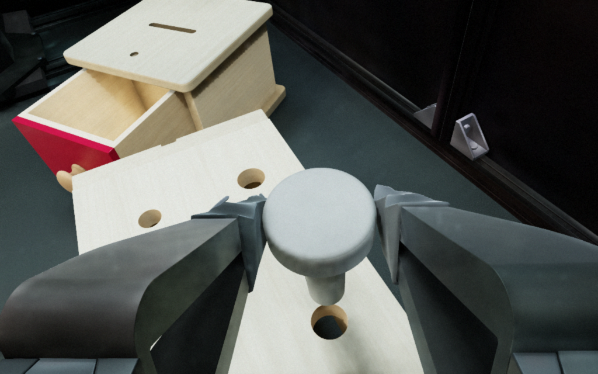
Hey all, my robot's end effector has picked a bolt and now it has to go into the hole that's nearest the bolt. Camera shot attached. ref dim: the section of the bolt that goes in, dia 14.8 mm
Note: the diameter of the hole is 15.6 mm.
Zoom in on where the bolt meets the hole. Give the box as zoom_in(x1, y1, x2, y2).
zoom_in(220, 154, 440, 374)
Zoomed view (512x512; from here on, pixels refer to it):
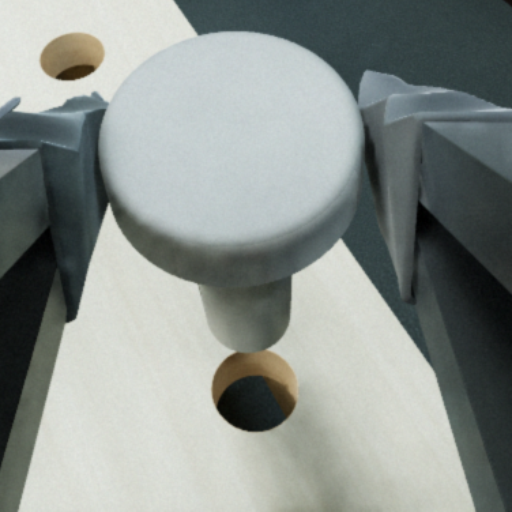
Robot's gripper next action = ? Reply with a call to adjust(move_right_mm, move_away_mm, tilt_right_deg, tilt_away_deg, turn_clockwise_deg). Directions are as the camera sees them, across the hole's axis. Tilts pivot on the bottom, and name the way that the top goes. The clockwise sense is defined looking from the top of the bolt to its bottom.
adjust(0.1, -5.8, 1, 3, 0)
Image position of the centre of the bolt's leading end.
(248, 313)
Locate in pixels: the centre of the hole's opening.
(254, 388)
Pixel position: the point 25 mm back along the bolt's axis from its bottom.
(241, 242)
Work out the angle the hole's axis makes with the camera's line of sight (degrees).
23.0 degrees
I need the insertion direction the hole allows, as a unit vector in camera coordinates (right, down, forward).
[0.09, 0.66, 0.75]
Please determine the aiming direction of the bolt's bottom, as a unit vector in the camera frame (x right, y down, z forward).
[0.10, 0.62, 0.78]
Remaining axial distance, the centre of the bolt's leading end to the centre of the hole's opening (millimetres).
17.7 mm
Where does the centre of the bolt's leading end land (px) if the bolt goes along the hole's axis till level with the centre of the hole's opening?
(251, 358)
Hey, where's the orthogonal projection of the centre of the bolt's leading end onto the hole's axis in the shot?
(251, 345)
